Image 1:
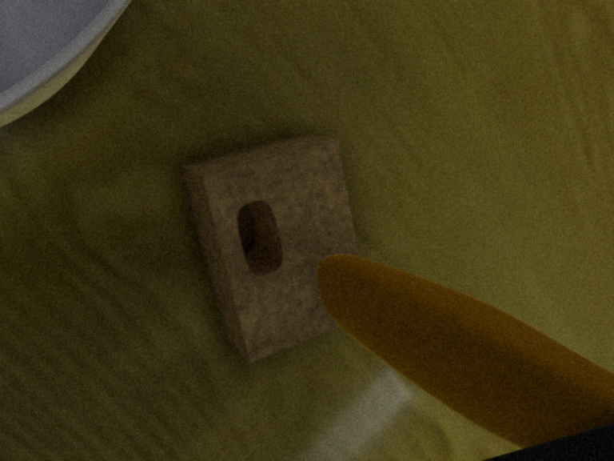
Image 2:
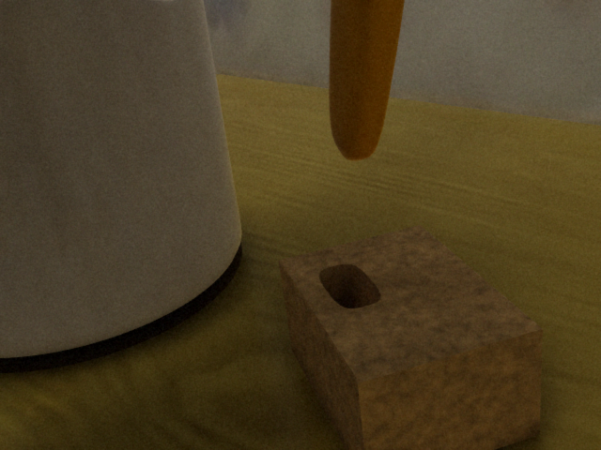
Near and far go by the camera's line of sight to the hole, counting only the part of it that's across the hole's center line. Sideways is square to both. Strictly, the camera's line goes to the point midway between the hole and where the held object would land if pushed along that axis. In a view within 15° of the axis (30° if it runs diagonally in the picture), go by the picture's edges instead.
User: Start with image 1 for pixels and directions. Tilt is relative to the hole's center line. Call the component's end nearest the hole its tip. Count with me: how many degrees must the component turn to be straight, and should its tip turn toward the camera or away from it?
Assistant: 10 degrees, away from the camera.
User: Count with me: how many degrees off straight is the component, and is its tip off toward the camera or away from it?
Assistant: 10 degrees, toward the camera.
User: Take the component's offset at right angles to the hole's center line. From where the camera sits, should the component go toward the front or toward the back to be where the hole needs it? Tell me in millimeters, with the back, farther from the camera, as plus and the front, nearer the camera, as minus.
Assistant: -4.5 mm
